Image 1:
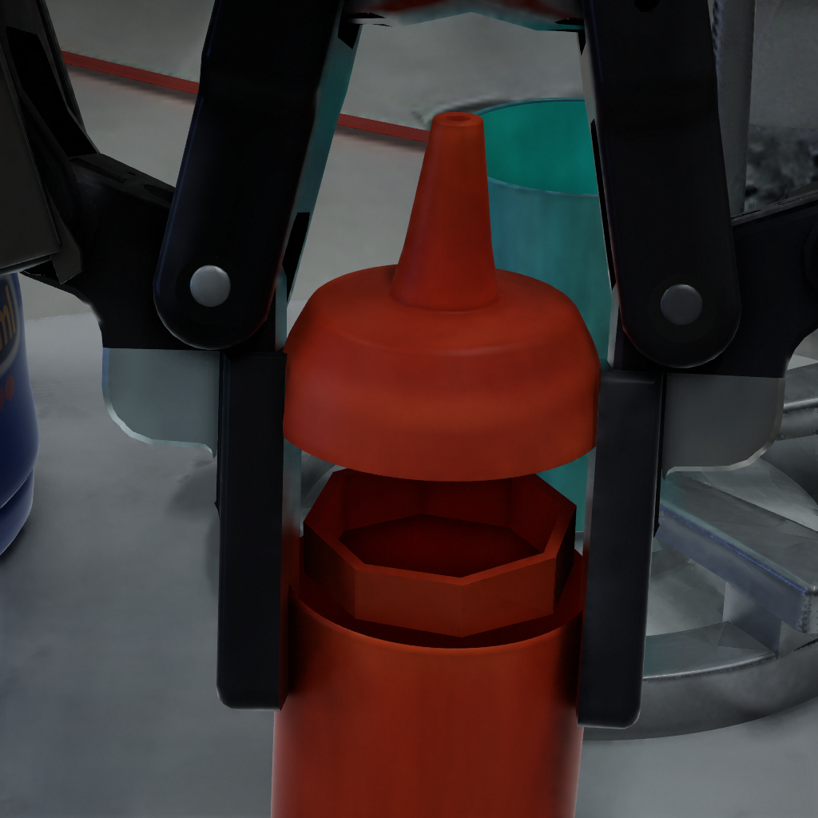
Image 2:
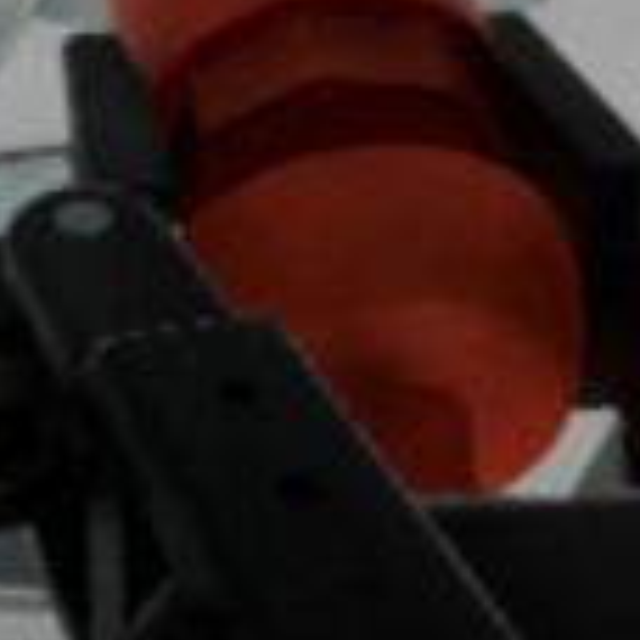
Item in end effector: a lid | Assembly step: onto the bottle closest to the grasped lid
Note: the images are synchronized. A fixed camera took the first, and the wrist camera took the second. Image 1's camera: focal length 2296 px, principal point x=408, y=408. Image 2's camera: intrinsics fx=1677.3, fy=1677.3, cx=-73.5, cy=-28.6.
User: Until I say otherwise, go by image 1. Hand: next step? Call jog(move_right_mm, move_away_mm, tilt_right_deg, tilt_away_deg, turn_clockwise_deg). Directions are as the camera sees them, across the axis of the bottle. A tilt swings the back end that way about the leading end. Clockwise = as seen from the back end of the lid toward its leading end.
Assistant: jog(0.6, 0.1, 0, -5, 0)
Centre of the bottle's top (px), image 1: x=441, y=513
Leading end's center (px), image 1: x=438, y=418
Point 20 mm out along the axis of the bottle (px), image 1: x=445, y=345
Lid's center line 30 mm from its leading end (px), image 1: x=445, y=141
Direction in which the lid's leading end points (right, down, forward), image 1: [-0.02, 0.92, 0.38]
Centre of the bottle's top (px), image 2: x=337, y=190
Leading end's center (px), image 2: x=355, y=298
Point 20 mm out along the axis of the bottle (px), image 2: x=383, y=383
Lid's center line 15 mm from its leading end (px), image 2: x=395, y=447
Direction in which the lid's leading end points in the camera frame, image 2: [0.00, -0.60, 0.80]
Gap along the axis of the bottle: 12 mm
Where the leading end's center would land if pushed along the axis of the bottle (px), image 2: x=330, y=191
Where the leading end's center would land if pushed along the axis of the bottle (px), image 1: x=436, y=513

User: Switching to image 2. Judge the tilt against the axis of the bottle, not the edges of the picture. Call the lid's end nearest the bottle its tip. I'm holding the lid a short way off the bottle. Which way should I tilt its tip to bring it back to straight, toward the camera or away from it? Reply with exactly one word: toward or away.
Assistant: toward

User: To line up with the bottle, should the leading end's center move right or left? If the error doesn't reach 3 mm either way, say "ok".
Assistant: ok
